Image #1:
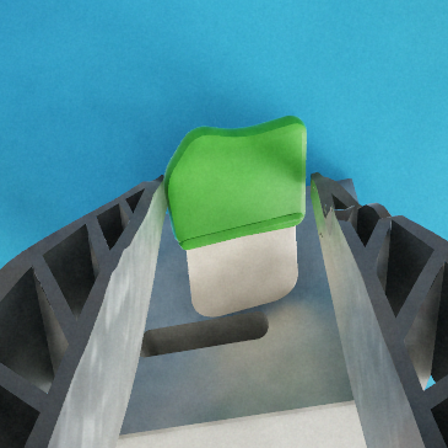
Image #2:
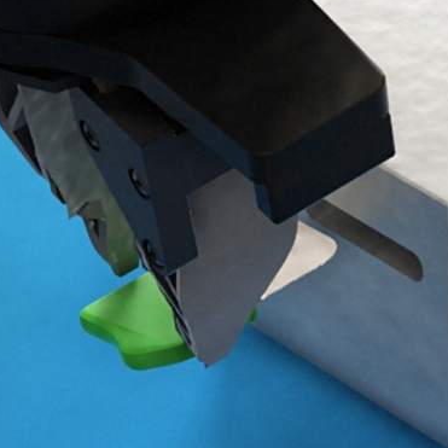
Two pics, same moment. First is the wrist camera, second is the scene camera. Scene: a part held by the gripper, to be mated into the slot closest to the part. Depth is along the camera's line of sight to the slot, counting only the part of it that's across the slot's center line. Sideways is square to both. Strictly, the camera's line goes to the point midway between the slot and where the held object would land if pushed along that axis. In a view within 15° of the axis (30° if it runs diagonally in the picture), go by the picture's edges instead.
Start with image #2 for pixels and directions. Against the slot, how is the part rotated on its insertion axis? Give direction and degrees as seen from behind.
Anticlockwise 17°

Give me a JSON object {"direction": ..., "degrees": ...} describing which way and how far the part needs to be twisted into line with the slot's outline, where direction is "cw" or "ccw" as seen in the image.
{"direction": "cw", "degrees": 17}

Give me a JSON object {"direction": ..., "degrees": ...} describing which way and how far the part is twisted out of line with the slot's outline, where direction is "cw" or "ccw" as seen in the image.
{"direction": "ccw", "degrees": 17}

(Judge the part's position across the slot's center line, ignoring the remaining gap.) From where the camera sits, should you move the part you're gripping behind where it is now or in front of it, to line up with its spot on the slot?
In front

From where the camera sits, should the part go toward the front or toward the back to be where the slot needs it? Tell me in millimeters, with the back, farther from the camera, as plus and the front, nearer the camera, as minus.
-9.2 mm

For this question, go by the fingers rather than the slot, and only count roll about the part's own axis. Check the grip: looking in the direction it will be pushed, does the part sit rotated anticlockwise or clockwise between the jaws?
It sits rotated anticlockwise between the jaws.

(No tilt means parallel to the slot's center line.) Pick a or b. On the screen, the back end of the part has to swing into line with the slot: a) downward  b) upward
a

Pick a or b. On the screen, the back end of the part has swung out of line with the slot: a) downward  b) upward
b

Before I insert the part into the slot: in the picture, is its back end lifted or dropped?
Lifted

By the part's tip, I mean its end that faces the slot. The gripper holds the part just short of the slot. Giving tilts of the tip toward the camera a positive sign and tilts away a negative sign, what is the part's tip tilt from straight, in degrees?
+6°

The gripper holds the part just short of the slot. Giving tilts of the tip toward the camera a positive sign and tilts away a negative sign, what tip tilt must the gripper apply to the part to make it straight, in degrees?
-6°

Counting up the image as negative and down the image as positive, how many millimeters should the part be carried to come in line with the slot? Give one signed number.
+7.2 mm

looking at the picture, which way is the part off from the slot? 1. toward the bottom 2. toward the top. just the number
2

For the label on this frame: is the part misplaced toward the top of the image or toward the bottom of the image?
Top
